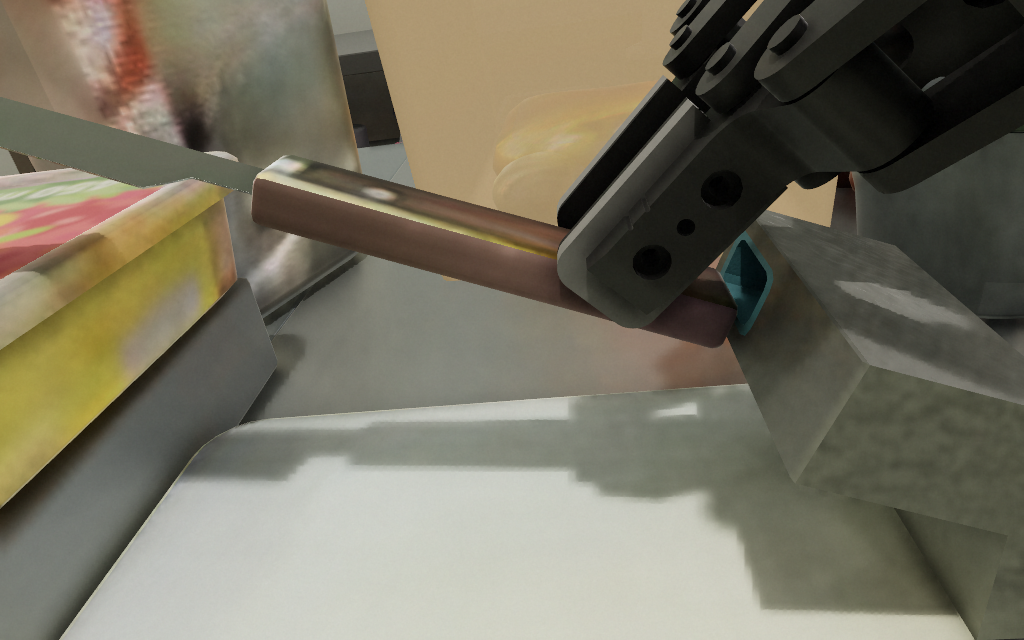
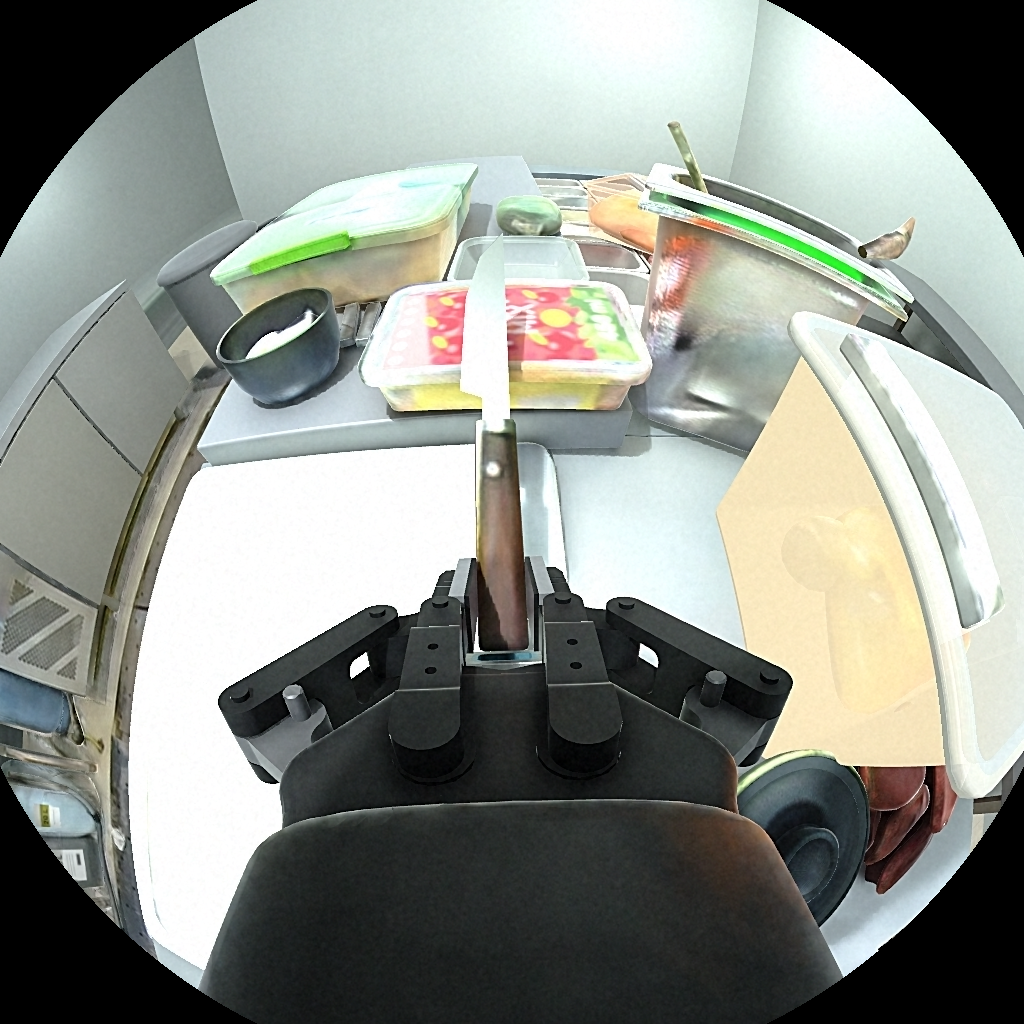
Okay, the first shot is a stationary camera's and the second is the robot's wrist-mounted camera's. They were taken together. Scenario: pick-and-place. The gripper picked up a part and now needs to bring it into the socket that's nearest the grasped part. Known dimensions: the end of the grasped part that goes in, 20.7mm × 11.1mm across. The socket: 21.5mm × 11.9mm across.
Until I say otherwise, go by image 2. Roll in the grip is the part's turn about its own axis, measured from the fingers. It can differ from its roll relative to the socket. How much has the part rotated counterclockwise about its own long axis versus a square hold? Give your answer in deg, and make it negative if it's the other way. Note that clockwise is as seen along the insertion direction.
-1

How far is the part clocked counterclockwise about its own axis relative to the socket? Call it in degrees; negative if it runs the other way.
0

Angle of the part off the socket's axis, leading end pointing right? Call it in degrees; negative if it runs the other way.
0

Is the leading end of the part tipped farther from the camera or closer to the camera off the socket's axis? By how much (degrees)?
0°

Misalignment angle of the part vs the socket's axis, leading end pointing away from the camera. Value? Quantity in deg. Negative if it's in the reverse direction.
0

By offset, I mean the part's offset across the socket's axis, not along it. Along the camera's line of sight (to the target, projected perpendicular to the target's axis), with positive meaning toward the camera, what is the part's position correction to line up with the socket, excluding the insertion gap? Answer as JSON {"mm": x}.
{"mm": 7.3}

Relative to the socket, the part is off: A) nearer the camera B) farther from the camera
B
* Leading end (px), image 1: [722, 309]
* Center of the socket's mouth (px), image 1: [742, 280]
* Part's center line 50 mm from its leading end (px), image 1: [495, 247]
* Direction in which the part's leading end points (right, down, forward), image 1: [0.96, 0.25, 0.08]
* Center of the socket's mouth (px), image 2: [504, 656]
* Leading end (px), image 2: [504, 649]
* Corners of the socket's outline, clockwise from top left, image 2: [479, 654], [531, 652], [532, 658], [476, 660]
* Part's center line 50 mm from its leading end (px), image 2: [499, 530]
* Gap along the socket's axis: 1.4 mm
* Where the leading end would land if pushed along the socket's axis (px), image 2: [504, 652]
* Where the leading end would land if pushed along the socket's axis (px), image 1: [728, 311]

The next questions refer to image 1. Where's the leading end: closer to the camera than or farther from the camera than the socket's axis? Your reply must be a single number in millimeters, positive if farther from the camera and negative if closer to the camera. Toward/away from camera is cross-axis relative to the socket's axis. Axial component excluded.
+2.5
